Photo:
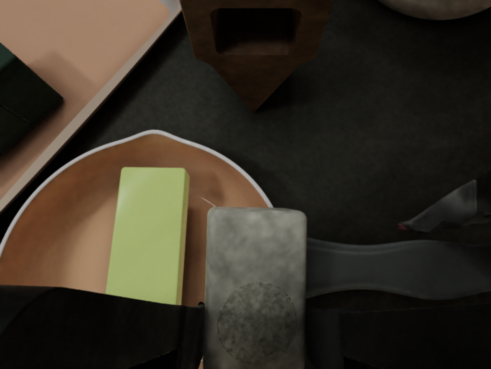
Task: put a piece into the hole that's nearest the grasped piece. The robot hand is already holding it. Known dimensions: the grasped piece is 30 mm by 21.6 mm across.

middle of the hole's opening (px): [255, 33]
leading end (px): [254, 208]
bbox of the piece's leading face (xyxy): [208, 206, 308, 210]
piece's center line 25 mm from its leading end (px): [252, 286]
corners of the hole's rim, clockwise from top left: [209, 8], [303, 8], [293, 55], [216, 54]
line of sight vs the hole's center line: 48 degrees
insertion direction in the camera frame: [0.01, -0.97, 0.25]
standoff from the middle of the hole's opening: 63.4 mm
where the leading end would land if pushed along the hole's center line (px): [255, 43]

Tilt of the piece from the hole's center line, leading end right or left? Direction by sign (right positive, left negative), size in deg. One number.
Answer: 1

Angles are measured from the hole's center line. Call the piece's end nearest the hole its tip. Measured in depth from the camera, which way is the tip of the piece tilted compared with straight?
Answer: Toward the camera

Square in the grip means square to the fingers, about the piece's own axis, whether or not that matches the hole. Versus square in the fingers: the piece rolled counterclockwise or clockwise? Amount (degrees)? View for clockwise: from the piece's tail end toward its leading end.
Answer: clockwise, 9 degrees

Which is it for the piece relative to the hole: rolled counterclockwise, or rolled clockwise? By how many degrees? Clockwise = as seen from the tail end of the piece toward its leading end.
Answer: clockwise, 9 degrees

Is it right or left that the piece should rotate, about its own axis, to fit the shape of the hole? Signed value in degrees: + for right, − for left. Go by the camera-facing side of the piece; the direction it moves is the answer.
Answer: -9

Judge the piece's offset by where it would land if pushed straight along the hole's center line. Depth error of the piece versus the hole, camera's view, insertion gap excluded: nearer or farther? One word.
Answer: farther
